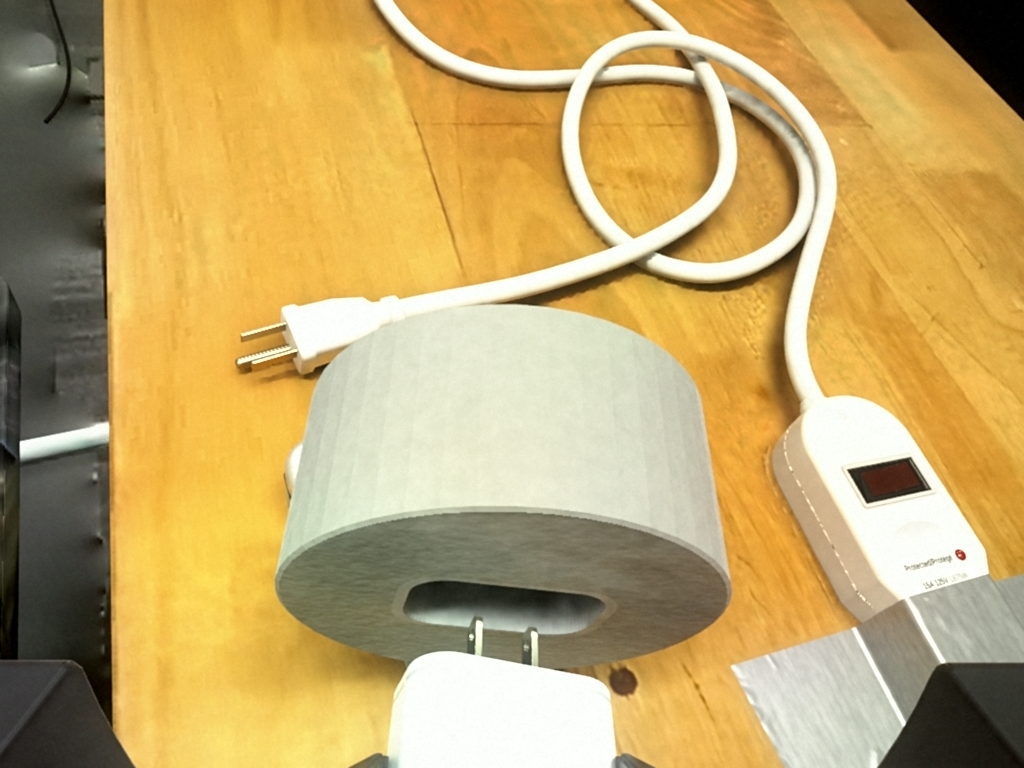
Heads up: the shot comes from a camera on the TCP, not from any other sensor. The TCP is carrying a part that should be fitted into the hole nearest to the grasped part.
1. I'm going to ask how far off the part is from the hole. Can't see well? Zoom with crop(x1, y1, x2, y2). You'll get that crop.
crop(290, 398, 660, 768)
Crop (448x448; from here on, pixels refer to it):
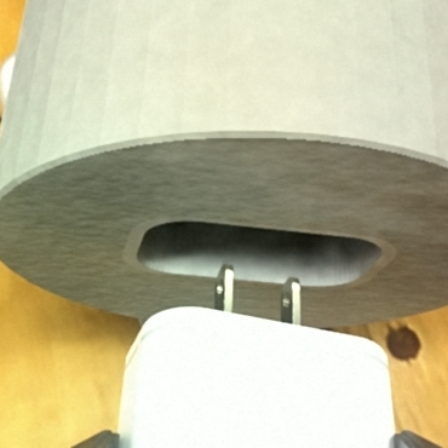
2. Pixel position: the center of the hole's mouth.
[258, 256]
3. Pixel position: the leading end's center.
[257, 274]
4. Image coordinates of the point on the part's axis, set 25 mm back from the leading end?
[256, 412]
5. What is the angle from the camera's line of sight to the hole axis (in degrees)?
70.7°
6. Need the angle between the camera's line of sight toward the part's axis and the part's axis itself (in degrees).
58.7°
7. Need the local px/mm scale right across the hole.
5.3
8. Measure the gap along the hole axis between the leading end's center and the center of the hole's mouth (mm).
4 mm
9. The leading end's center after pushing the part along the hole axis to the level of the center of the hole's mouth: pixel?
[258, 250]
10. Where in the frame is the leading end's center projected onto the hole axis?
[257, 279]
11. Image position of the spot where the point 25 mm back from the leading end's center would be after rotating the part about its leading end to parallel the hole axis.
[254, 423]
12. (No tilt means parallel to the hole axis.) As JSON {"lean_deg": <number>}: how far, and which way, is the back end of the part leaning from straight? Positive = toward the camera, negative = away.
{"lean_deg": 13.1}
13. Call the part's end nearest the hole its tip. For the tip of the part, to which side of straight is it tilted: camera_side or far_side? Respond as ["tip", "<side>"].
["tip", "far_side"]
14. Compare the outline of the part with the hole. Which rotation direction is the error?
Clockwise
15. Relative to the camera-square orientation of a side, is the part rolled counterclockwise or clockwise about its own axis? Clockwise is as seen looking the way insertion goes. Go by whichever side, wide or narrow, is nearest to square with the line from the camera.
clockwise
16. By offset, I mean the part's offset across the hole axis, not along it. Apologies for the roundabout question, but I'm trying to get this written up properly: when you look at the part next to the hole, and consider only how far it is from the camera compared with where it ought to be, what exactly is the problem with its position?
It's too close to the camera
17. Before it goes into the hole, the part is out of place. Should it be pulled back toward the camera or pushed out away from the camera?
Pushed out
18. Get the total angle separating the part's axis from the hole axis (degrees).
13.1°
